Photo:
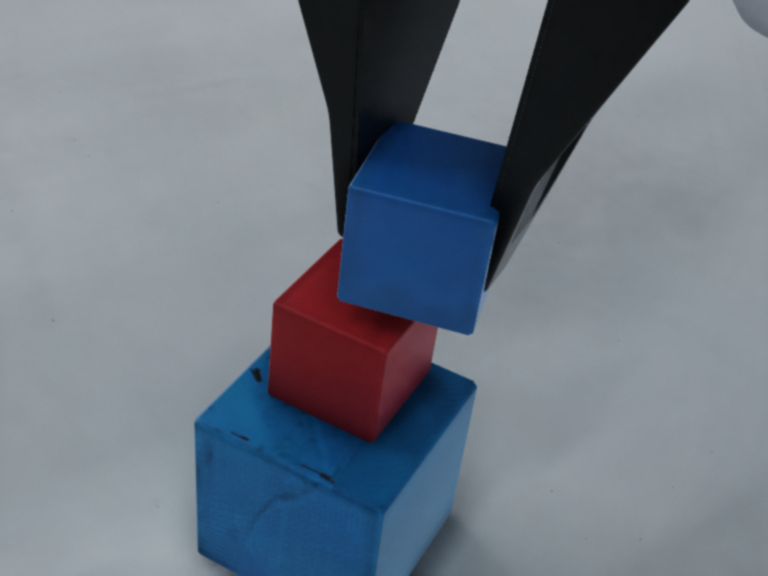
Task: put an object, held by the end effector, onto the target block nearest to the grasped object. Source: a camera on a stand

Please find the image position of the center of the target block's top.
x=362, y=290
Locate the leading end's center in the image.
x=421, y=279
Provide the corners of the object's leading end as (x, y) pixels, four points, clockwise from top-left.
x=376, y=227, x=500, y=259, x=472, y=338, x=335, y=301
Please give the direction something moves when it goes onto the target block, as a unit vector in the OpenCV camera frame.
[-0.10, 0.78, 0.62]
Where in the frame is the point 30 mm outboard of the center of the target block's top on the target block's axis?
x=374, y=178
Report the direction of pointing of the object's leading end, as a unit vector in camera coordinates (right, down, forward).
[-0.10, 0.78, 0.62]
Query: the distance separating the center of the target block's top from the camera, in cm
24.0 cm
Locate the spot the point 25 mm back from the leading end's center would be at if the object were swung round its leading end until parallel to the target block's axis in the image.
x=436, y=182
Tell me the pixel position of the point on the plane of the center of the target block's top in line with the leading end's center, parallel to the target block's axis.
x=416, y=309
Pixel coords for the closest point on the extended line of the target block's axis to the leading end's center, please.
x=365, y=261
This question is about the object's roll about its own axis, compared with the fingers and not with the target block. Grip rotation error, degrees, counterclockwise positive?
+11°
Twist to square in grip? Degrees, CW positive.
+11°
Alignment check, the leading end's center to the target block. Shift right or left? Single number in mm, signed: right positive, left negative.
-13
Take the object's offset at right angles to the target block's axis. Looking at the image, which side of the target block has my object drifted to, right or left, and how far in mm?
Right, 13 mm
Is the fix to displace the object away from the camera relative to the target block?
Yes
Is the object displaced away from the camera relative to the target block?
No
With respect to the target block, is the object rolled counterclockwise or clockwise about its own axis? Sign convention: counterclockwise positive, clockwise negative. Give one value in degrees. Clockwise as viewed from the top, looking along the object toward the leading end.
12
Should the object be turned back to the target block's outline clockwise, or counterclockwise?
clockwise
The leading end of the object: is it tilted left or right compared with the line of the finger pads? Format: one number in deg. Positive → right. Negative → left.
0
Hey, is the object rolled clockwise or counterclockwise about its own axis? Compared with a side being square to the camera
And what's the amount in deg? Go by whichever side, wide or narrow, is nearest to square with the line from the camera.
Clockwise, 10°
